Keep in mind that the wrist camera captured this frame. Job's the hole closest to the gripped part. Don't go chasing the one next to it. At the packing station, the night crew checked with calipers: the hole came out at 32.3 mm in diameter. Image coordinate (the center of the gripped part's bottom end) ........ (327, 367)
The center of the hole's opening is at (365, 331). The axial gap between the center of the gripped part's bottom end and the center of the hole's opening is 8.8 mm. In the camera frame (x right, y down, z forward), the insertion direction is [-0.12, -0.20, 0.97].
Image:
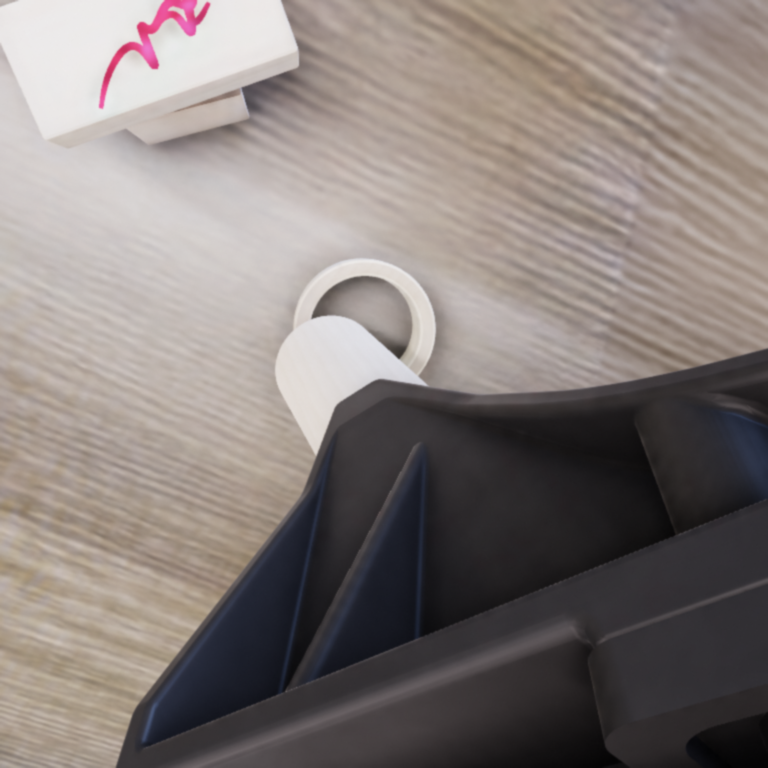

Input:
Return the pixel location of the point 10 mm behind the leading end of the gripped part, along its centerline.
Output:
(337, 379)

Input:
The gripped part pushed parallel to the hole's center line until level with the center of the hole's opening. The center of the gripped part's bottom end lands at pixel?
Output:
(326, 361)

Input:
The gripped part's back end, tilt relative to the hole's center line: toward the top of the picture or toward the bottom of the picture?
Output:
Down

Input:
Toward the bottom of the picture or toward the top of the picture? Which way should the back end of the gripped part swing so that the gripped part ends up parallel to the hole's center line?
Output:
Up

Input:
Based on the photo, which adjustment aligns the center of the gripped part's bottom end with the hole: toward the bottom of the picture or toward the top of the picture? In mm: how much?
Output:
9 mm up

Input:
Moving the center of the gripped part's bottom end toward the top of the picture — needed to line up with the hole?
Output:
Yes

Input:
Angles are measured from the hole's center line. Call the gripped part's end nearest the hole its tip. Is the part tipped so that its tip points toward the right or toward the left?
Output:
Its tip points toward the left.

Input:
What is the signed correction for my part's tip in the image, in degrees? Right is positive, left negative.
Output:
13°
